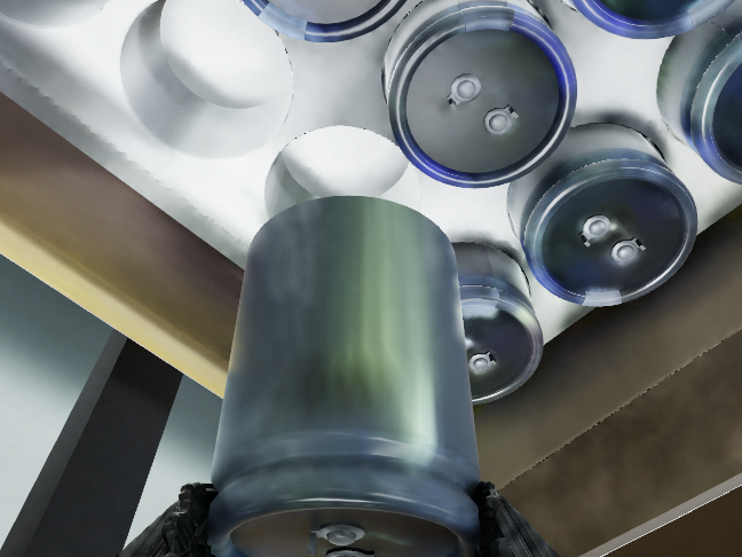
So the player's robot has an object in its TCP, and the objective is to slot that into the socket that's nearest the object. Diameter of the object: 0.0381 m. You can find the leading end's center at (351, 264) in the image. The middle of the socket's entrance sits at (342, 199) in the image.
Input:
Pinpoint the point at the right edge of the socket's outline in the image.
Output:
(420, 204)
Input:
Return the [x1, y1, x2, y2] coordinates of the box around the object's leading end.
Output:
[247, 190, 455, 323]
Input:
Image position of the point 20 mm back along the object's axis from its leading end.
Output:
(349, 358)
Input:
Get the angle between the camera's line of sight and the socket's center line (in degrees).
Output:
29
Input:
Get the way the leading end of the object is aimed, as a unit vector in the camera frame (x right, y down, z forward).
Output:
[0.01, -0.74, 0.68]
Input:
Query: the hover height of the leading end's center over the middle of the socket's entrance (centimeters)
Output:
4.51
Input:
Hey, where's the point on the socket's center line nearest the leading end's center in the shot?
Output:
(333, 311)
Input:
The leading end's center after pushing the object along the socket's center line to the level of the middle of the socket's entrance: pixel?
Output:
(356, 159)
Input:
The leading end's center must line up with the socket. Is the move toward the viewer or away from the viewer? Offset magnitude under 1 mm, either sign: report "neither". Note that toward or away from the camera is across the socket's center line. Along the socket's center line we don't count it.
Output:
away
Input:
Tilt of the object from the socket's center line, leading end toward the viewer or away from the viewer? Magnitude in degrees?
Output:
16° toward
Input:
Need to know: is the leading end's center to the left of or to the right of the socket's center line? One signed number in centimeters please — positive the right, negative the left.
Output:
+0.28
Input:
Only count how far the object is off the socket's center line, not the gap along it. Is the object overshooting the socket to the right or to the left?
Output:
right
